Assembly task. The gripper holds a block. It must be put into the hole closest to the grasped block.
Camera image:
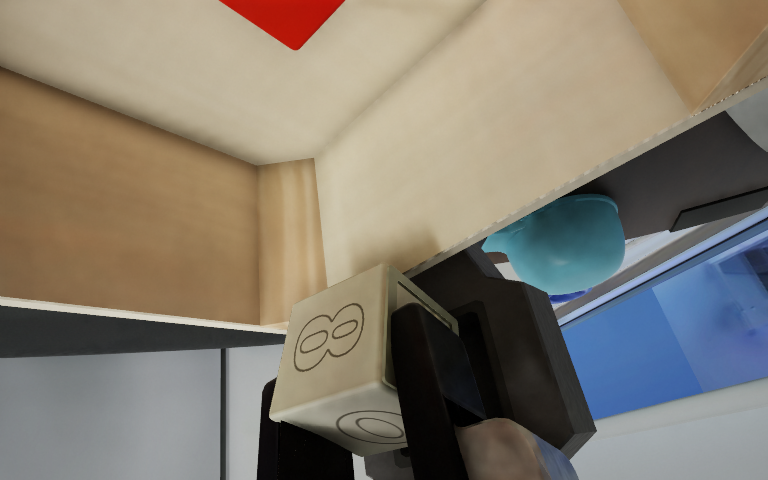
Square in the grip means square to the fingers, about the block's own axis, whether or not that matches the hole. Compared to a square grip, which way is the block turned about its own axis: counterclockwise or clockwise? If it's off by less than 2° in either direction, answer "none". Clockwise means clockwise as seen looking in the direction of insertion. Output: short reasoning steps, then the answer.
Across its leading end, its midline runs from (409, 336) to (410, 448)
Square in the fingers, that would run from (402, 340) to (419, 445)
So it's rolled about 10° clockwise
Final answer: Clockwise
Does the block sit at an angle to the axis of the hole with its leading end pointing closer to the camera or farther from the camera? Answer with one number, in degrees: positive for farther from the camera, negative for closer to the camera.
0
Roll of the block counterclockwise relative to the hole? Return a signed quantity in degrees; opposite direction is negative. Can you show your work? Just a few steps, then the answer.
Across its leading end, its midline runs from (409, 336) to (410, 448)
Matched to the hole, that would run from (410, 336) to (410, 448)
So it's rolled about 1° counterclockwise
Final answer: +1
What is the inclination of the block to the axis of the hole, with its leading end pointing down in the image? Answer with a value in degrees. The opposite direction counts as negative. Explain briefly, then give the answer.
Leading end at (410, 387)
20 mm back along its center line: (358, 354)
If it were straight, that would be at (353, 384)
The difference has a component of 31.1 px up in the image
At about 4.77 px/mm, that's 31.1 / 4.77 = 6.5 mm
Its rear end leans asin(6.5 / 20) = 19° that way, so its leading end points down in the image
Final answer: +19
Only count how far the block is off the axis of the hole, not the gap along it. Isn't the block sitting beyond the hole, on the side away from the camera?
No
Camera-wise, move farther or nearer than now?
Farther
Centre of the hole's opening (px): (438, 384)
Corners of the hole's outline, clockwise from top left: (383, 346), (475, 309), (510, 435), (401, 458)
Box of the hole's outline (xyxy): [383, 309, 510, 458]
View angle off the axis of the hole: 34°
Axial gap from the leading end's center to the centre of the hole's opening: 15.3 mm
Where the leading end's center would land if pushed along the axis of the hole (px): (444, 389)
